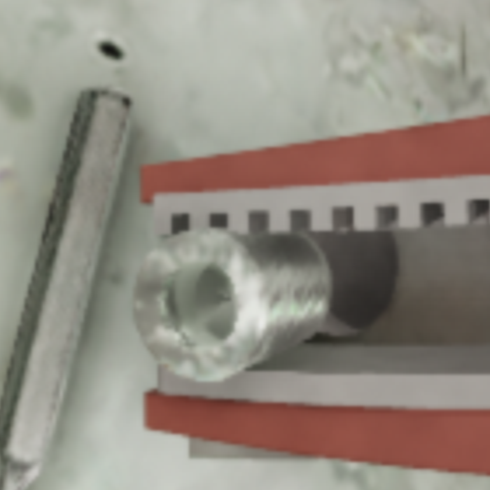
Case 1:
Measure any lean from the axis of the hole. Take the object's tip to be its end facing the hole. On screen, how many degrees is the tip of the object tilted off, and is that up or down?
5°, up
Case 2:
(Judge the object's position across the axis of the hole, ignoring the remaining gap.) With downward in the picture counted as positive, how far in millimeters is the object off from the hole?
+3 mm
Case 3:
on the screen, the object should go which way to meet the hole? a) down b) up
b
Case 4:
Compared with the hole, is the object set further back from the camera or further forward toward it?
Further back
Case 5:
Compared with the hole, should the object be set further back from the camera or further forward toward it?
Further forward
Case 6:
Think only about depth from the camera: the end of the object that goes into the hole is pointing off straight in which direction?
Away from the camera
